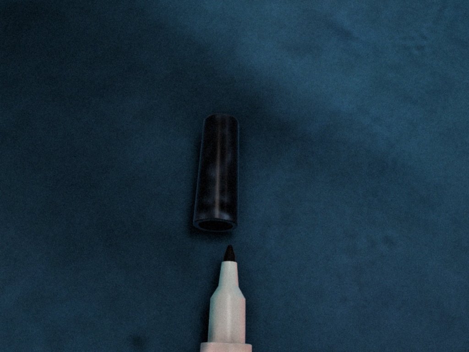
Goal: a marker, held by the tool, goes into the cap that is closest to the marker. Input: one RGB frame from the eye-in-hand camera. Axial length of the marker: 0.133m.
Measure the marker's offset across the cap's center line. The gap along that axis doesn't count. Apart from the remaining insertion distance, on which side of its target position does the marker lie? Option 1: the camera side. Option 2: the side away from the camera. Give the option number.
1
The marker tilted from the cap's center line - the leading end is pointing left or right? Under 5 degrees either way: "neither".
neither
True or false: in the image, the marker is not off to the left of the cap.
True
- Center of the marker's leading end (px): (229, 245)
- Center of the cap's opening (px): (215, 225)
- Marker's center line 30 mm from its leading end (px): (226, 337)
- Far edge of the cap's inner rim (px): (215, 230)
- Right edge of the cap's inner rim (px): (232, 226)
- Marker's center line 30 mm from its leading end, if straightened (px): (226, 337)
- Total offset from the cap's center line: 7 mm
